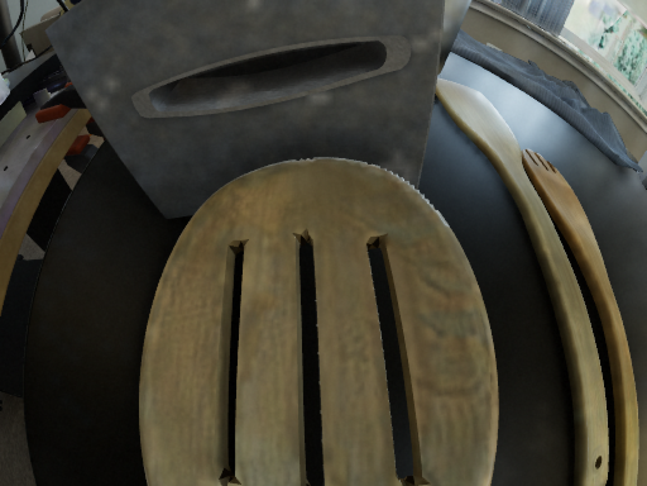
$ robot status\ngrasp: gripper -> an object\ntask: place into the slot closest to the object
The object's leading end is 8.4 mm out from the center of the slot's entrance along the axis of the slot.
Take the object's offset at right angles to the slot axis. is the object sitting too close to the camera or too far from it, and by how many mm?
too far from the camera, 16.9 mm

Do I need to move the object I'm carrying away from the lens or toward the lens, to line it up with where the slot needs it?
I need to move it toward the lens.

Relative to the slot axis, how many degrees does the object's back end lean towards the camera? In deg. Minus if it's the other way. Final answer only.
+1.4

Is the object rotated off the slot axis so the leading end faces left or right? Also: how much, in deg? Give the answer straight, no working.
Right, 1.2°

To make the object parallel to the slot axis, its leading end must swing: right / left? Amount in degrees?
Left, 1.2°
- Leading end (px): [303, 161]
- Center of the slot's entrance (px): [259, 79]
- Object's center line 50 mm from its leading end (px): [298, 379]
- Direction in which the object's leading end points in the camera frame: [-0.02, -0.82, 0.57]
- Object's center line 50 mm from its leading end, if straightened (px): [303, 380]
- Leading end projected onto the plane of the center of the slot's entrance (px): [304, 142]
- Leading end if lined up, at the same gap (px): [253, 95]
